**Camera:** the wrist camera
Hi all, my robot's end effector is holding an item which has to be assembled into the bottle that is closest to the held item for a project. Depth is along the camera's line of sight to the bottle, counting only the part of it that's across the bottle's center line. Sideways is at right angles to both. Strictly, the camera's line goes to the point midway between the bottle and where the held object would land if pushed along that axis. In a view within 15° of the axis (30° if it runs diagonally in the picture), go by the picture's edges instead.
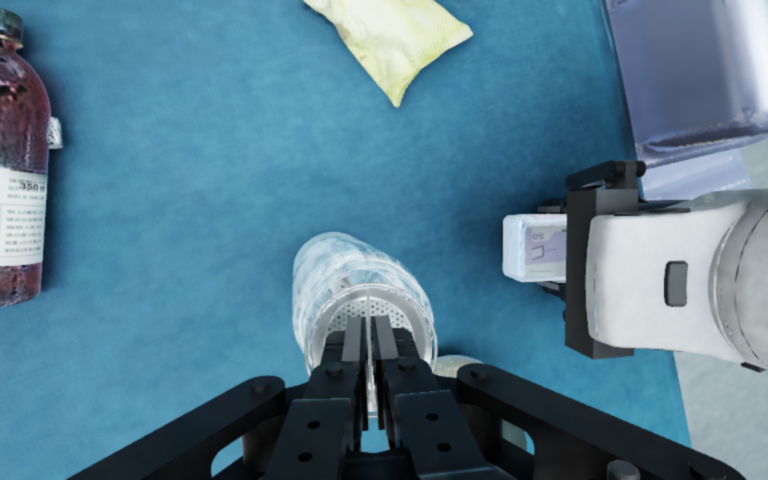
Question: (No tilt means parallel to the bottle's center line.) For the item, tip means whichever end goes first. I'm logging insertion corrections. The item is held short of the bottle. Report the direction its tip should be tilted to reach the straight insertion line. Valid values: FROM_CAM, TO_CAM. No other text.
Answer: TO_CAM
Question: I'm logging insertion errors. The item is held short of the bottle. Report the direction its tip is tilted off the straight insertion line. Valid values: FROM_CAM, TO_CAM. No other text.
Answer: FROM_CAM
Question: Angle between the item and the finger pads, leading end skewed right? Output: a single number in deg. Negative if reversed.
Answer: -3.5
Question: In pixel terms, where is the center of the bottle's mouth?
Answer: [370, 330]
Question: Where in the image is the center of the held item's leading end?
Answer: [369, 343]
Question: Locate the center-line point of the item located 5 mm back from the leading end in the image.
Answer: [370, 345]
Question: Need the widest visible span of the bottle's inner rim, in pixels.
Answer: 123
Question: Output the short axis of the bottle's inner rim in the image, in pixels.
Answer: 115
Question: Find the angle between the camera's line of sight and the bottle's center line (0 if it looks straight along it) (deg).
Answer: 18.8
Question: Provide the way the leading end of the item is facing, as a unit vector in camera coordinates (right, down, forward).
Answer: [-0.10, 0.07, 0.99]
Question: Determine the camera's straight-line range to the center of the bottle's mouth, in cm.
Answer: 19.7 cm
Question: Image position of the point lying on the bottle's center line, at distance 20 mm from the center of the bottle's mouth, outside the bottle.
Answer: [379, 344]
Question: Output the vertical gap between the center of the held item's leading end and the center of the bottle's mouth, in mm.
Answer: 12.8
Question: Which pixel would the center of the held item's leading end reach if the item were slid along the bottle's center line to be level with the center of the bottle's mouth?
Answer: [364, 334]
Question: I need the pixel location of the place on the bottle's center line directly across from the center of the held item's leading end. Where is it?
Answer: [375, 339]
